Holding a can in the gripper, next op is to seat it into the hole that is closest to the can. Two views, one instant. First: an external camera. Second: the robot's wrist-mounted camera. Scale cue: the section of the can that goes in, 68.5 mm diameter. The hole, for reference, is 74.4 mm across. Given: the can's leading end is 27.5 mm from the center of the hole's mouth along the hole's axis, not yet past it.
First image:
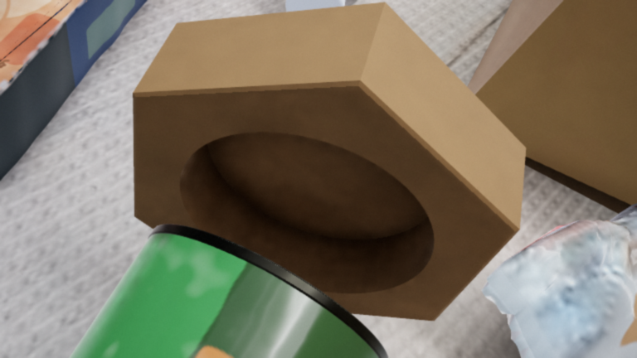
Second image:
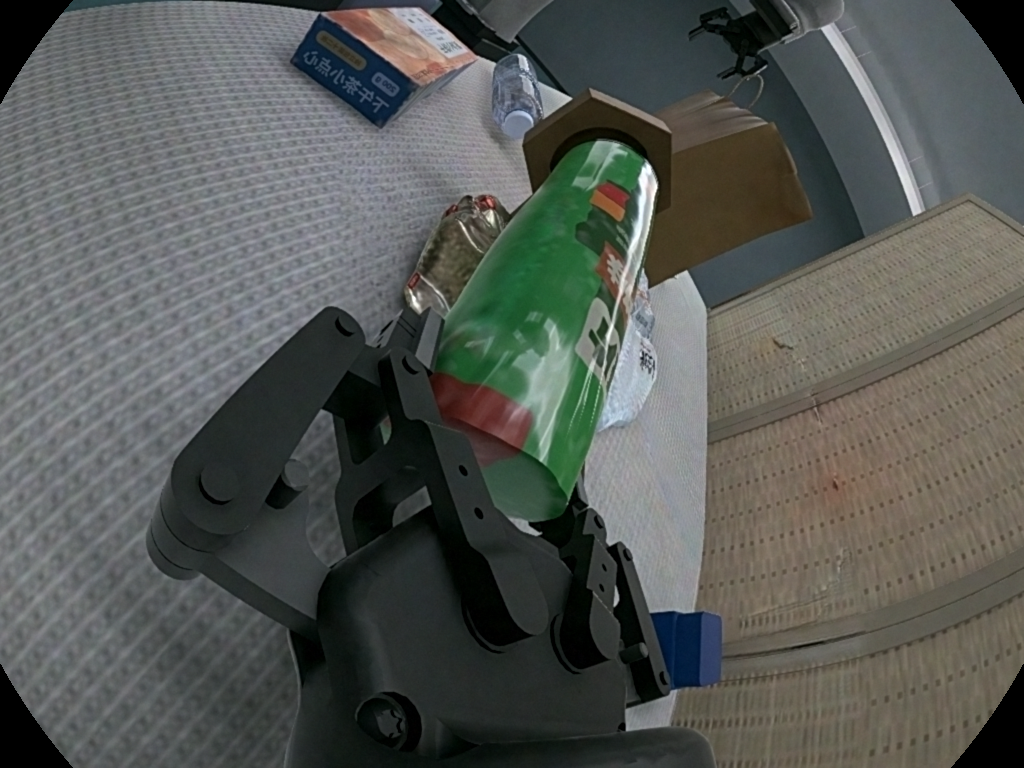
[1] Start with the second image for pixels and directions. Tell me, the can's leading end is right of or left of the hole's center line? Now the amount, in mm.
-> 1 mm right
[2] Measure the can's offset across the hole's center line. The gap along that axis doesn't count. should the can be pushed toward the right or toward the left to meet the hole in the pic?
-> toward the left
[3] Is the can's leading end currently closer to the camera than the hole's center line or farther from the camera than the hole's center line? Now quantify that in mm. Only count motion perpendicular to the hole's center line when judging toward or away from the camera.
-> 3 mm closer
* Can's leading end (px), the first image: [267, 301]
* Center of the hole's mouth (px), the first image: [303, 223]
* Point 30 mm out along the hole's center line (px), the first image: [272, 316]
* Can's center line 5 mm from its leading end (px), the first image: [257, 318]
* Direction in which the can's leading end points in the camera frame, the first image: [0.46, -0.78, 0.42]
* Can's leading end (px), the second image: [605, 188]
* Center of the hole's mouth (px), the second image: [601, 175]
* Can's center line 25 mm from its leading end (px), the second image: [598, 204]
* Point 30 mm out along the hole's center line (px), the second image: [605, 194]
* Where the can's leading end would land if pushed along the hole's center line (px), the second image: [602, 171]
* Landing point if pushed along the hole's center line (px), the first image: [296, 216]
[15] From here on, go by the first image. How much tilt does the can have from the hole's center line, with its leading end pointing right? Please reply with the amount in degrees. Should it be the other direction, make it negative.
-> 11.1
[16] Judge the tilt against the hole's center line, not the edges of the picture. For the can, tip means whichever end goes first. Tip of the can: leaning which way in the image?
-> Right
